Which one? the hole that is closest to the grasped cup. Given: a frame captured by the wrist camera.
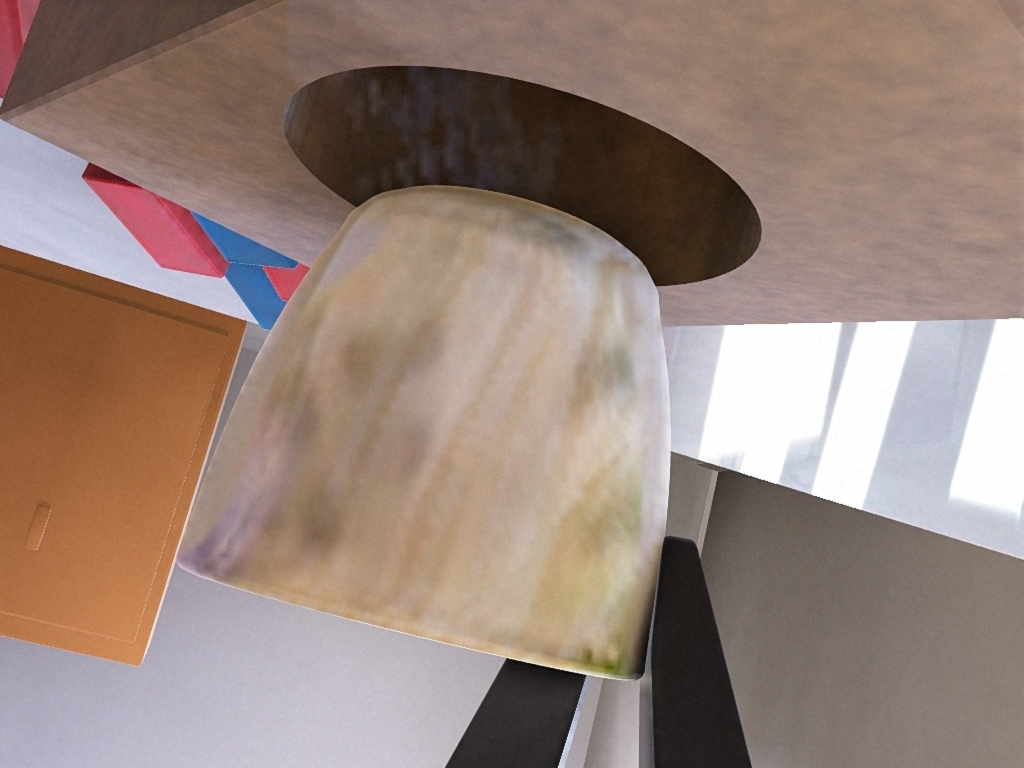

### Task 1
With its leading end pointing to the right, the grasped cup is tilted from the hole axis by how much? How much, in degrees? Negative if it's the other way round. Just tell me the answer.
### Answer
0

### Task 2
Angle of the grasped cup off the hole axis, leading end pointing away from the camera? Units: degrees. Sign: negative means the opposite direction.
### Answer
-1

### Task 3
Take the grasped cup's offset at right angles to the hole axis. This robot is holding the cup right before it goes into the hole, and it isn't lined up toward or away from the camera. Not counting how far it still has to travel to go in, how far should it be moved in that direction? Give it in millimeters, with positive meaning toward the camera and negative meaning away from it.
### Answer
+10.5 mm

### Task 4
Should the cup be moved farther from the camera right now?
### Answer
No

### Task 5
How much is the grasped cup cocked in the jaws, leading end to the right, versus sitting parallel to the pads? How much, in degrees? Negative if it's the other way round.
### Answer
4
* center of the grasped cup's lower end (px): (509, 238)
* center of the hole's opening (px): (519, 196)
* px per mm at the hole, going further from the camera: 3.0
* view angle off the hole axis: 69 degrees
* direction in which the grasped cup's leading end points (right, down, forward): [0.24, -0.95, 0.19]
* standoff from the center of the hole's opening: 1.9 mm
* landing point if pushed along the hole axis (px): (512, 225)
